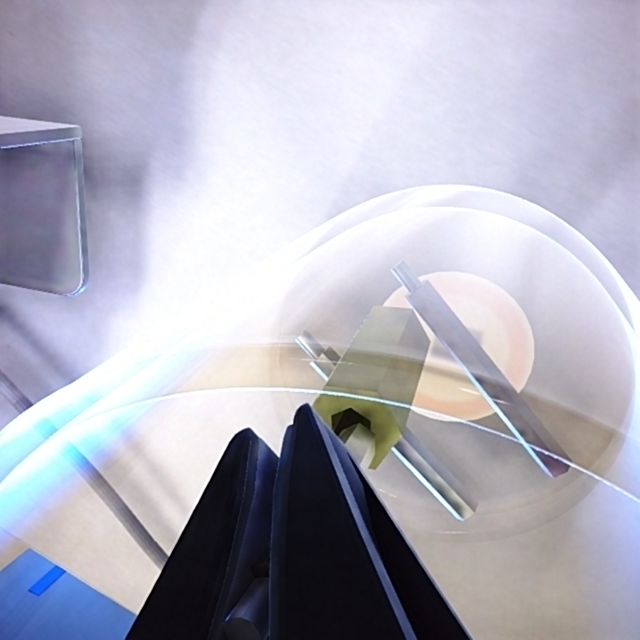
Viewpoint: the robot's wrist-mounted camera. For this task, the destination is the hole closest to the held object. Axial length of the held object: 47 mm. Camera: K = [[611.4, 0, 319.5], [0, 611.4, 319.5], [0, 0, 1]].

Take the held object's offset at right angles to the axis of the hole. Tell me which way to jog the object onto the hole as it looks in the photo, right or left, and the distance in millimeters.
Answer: Left, 1.8 millimeters
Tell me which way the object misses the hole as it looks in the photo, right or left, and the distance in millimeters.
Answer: Right, 1.8 millimeters
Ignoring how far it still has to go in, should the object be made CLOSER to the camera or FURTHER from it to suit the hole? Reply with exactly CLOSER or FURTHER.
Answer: CLOSER
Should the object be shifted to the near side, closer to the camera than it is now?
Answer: Yes
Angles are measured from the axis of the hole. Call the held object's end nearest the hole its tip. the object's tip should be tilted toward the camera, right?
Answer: yes
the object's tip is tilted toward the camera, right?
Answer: no
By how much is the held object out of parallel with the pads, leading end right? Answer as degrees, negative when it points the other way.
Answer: 0
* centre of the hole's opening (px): (350, 428)
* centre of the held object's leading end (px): (358, 441)
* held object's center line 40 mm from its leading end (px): (273, 583)
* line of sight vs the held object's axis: 19°
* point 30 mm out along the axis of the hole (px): (282, 578)
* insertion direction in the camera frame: [0.28, -0.34, 0.90]
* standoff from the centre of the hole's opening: 1.2 mm
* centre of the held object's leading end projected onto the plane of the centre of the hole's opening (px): (360, 437)
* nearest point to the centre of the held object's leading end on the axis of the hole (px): (349, 433)
